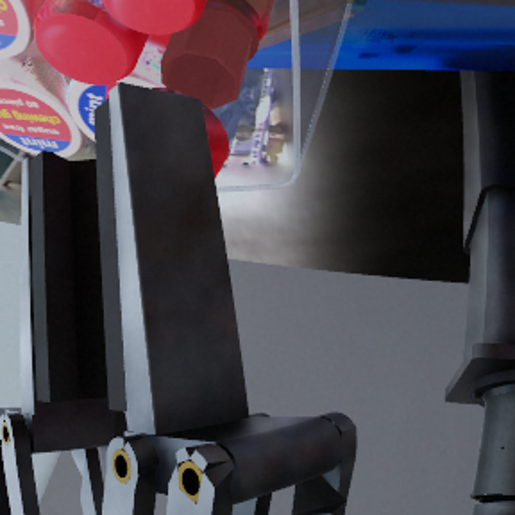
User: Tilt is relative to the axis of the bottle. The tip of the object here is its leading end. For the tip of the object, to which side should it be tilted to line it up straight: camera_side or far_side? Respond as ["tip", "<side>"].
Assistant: ["tip", "camera_side"]
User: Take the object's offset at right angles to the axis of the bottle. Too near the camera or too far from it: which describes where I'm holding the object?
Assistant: Too far from it.
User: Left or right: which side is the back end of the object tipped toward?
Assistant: Left
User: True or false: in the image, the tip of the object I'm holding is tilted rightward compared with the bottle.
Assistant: True
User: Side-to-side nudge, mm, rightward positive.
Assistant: 0.9 mm
